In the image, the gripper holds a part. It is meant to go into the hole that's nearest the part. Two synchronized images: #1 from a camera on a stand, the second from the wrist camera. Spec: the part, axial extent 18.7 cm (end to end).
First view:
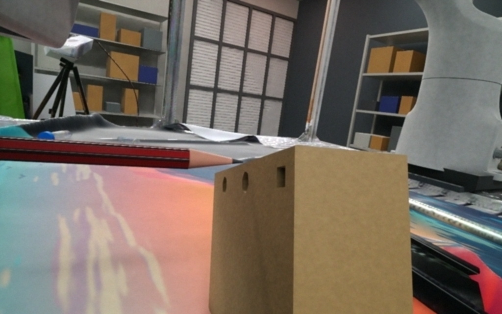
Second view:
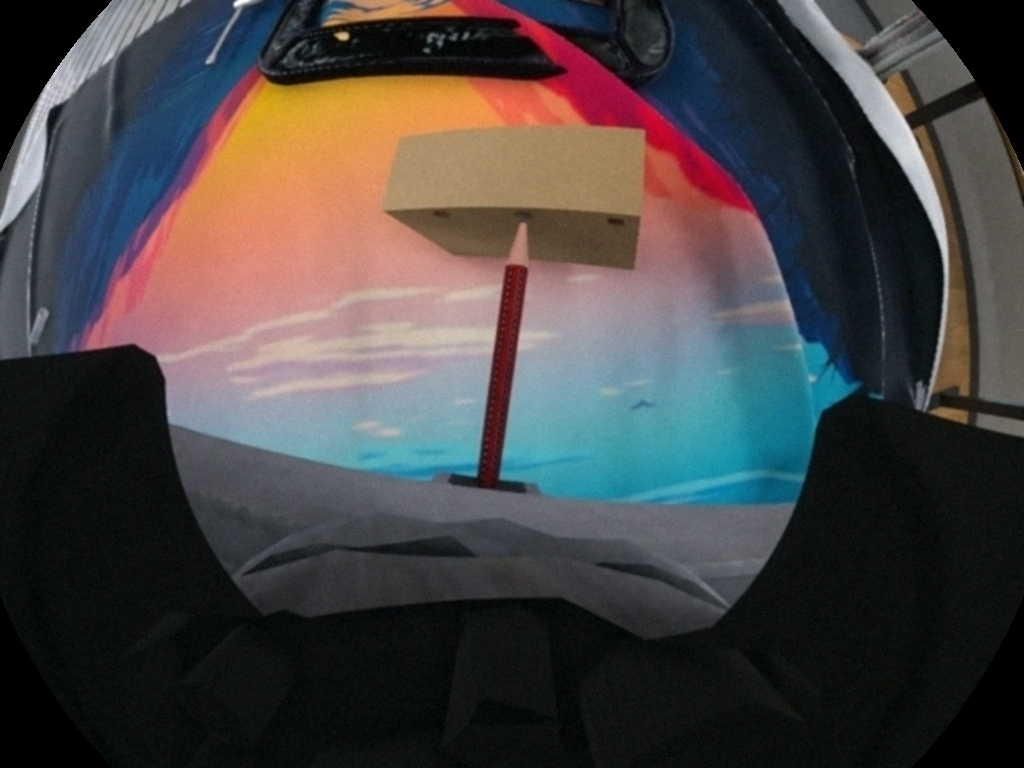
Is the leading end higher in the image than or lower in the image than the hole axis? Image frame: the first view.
higher
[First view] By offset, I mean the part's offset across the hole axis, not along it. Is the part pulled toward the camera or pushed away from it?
pulled
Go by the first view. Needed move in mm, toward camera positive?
-1.7 mm
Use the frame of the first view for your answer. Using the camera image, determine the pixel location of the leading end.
(243, 161)
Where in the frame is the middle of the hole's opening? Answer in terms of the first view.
(245, 182)
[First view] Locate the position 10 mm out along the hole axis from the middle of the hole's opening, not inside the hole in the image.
(217, 180)
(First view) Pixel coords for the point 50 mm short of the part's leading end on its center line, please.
(83, 152)
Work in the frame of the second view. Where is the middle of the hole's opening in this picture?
(524, 215)
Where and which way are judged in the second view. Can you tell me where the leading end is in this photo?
(524, 212)
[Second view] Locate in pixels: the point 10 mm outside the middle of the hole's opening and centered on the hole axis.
(520, 241)
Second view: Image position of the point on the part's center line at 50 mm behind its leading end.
(503, 363)
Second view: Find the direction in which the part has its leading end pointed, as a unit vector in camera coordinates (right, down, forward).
[0.14, -0.99, -0.09]
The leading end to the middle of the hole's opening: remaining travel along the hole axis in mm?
1.7 mm
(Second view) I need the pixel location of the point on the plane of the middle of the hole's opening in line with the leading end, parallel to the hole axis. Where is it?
(525, 207)
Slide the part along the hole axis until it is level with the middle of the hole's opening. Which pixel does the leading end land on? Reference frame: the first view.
(247, 162)
